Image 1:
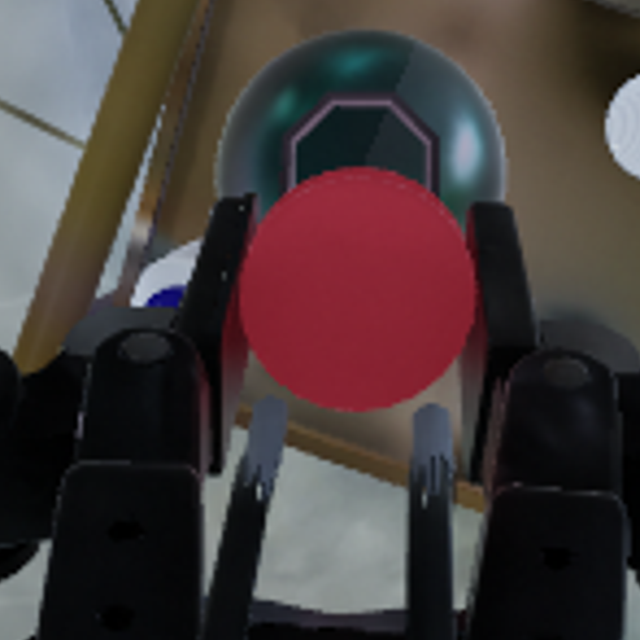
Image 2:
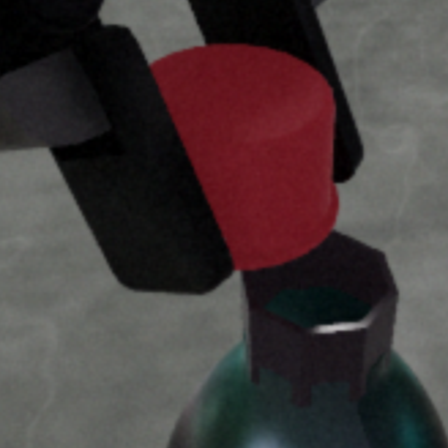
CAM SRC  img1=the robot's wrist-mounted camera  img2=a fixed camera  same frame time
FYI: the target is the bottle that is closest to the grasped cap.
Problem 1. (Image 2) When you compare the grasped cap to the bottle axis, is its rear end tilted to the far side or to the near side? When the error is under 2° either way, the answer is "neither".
neither
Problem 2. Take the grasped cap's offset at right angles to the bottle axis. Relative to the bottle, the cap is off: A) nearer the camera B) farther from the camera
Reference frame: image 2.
B
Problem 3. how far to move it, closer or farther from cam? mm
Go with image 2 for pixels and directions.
closer, 9 mm
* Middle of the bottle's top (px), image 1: x=360, y=170
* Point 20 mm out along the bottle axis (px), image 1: x=359, y=169
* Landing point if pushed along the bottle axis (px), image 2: x=238, y=241
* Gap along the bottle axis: 8 mm
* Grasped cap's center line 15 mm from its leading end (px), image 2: x=234, y=124
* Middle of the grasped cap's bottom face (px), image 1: x=358, y=281
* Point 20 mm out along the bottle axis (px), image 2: x=322, y=176
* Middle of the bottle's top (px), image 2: x=318, y=278
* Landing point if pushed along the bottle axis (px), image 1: x=358, y=276
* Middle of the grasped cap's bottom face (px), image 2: x=237, y=204
